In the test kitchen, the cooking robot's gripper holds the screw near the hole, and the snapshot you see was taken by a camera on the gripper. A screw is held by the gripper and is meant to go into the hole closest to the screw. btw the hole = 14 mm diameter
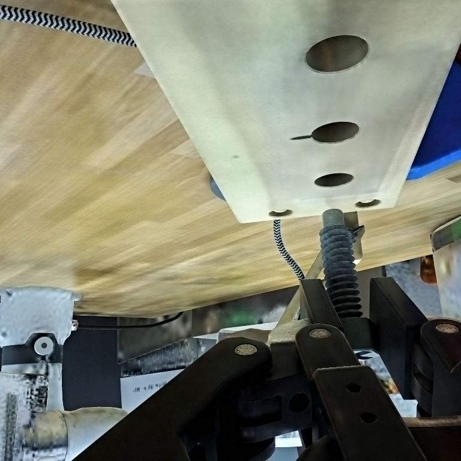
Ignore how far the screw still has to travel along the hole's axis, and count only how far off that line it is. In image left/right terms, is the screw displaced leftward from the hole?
Yes

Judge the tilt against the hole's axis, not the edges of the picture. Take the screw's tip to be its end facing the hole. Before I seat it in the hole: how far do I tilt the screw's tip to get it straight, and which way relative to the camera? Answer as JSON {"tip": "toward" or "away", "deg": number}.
{"tip": "toward", "deg": 10}

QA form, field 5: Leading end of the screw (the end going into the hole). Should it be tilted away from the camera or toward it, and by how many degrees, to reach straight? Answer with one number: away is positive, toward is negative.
-10°

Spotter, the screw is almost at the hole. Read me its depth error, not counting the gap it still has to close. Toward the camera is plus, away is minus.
+3 mm
